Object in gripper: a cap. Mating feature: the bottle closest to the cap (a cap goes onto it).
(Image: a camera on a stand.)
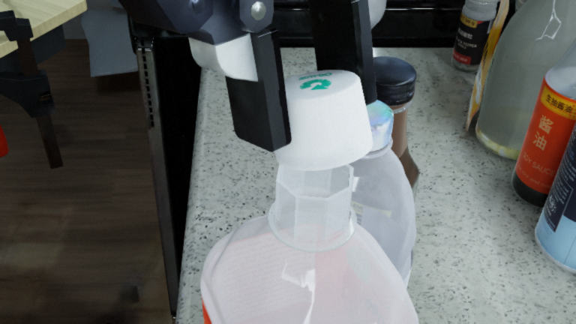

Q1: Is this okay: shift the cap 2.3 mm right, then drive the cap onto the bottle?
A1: Not yet. That move goes the wrong way. Tilt the cap's back end 13 degrees right and 14 degrees toward the camera, pivoting on its leading end. Move the cap 2.3 mm left. Then guide it straight on.
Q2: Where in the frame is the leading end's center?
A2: [324, 150]
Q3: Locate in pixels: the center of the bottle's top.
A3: [315, 174]
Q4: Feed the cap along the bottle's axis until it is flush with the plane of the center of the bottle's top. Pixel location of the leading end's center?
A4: [322, 173]
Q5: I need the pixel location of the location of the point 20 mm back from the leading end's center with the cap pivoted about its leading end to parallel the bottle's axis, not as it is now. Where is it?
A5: [328, 100]
